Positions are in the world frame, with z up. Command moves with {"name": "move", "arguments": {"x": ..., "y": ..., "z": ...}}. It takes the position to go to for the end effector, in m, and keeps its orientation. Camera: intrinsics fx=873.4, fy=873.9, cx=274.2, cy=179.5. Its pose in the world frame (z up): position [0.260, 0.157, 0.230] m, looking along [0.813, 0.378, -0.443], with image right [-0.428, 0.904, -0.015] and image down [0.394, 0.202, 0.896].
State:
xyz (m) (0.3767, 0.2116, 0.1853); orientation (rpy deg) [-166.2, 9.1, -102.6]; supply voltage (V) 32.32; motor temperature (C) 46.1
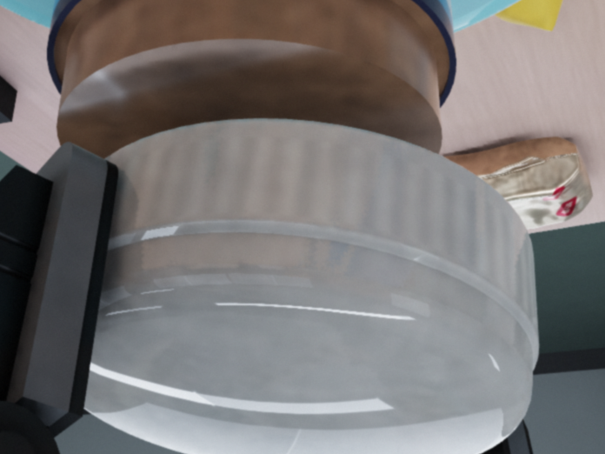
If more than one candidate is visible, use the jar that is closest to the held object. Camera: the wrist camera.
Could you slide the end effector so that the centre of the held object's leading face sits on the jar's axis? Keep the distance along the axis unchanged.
{"name": "move", "arguments": {"x": 0.3798, "y": 0.2045, "z": 0.1853}}
